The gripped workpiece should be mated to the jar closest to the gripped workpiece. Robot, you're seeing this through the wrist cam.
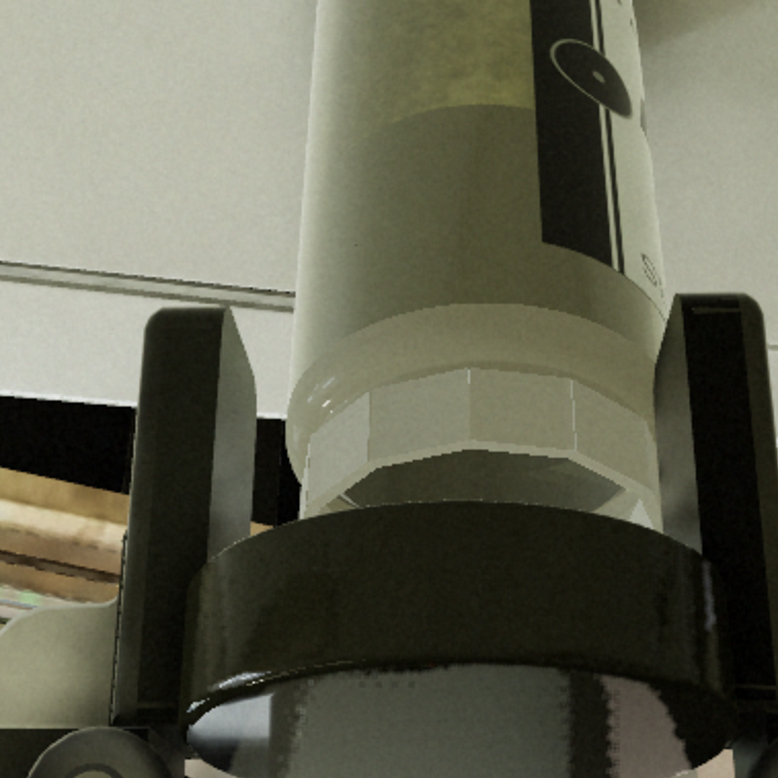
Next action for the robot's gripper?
Tilt the gripped workpiece's rear end 9° towards the camera, pivoting on its leading end. Move the gripped workpiece 2.7 mm right and 21.8 mm away from the camera. Then guide it straight on.
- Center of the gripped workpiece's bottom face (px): [454, 608]
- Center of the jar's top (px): [483, 549]
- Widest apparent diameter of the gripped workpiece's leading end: 536 px
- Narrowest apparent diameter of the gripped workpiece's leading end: 190 px
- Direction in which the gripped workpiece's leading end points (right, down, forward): [0.00, -0.90, 0.43]
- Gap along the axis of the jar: 19.1 mm
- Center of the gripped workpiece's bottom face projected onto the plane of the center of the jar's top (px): [453, 424]
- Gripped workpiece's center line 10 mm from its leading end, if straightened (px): [455, 718]
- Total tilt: 9°
